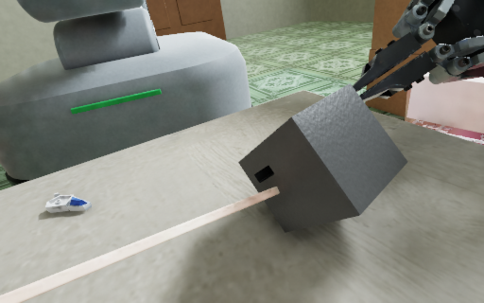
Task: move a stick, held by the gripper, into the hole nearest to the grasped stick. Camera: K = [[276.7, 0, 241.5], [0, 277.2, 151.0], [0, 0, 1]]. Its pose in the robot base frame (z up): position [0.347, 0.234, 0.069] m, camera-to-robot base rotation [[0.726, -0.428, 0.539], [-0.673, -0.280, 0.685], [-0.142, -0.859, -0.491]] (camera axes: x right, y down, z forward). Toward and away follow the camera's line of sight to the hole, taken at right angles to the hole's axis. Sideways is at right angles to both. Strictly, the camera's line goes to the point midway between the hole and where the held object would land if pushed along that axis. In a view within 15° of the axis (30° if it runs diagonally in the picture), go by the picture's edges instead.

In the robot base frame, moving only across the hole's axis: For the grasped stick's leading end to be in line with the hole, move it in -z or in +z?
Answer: +z

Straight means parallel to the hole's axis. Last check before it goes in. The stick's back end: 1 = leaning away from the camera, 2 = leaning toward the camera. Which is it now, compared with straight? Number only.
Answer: 2

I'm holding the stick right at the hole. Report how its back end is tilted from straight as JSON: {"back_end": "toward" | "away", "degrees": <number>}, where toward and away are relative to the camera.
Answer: {"back_end": "toward", "degrees": 7}

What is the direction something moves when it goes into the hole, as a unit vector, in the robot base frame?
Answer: [1.00, 0.00, 0.00]

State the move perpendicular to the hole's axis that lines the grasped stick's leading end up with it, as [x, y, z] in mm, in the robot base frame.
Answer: [0.0, 8.1, 5.9]

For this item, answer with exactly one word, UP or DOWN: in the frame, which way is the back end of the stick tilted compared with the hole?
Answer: UP

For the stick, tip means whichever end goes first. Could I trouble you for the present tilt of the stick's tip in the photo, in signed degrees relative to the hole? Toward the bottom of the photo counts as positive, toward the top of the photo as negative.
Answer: +12°

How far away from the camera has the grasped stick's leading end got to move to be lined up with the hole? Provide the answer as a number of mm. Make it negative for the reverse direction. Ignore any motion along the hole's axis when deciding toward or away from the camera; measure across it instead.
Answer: +1.4

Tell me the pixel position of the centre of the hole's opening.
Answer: (263, 174)

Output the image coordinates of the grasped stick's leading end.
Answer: (274, 191)

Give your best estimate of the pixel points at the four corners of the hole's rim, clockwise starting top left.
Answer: (254, 174), (268, 164), (274, 174), (259, 183)

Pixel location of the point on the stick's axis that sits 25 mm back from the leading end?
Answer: (234, 207)

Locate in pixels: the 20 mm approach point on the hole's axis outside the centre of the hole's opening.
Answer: (234, 194)

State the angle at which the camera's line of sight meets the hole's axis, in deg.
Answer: 56

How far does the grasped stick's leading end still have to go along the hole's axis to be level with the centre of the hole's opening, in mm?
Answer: 1.7 mm

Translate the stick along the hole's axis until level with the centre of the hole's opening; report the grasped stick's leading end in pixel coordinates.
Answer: (277, 189)

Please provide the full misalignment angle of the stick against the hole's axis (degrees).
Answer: 14
